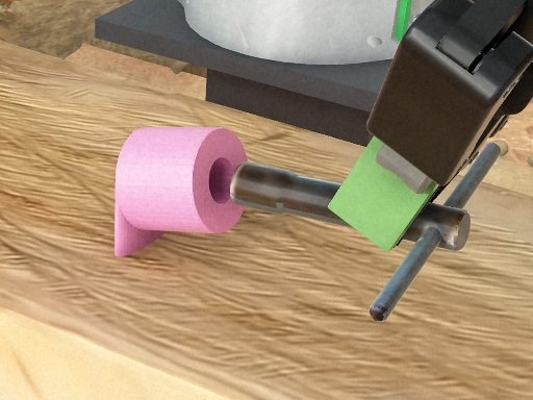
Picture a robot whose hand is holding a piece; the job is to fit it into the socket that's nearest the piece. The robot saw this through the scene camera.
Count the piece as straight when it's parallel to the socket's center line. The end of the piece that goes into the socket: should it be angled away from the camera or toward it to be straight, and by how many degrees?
Away from the camera, 5°
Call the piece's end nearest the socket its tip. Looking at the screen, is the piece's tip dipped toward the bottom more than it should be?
No
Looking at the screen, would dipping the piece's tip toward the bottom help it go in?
Yes
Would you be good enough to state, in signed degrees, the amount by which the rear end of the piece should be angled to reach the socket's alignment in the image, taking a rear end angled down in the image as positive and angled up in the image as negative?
-9°
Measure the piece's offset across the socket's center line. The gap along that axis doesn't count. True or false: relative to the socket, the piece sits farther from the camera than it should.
False
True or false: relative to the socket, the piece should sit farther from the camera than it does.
True
